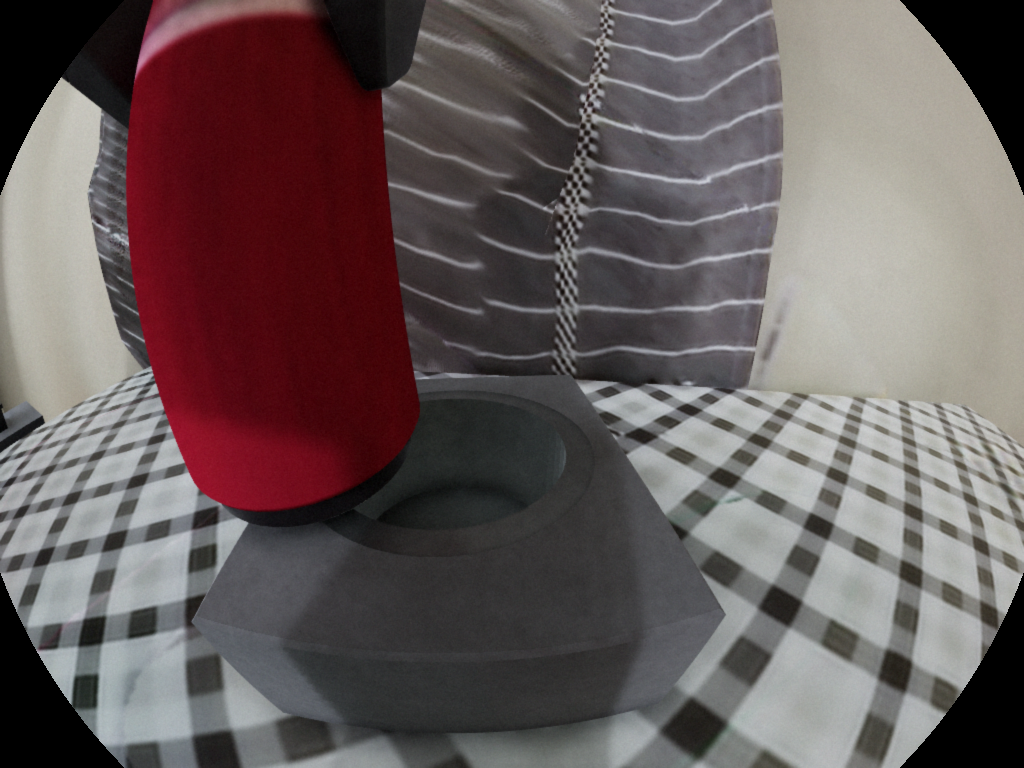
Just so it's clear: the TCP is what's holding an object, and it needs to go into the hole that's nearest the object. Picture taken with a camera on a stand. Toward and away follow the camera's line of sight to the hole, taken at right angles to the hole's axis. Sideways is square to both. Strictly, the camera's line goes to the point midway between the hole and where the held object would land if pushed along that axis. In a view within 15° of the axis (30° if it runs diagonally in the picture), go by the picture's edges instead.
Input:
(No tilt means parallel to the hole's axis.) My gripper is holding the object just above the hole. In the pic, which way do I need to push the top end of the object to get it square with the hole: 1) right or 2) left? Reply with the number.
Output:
1
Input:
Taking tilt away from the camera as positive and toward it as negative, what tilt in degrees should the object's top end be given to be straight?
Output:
+5°
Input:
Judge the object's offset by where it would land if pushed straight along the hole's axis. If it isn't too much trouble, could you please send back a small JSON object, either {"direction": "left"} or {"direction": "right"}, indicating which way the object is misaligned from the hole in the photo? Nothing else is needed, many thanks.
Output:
{"direction": "left"}
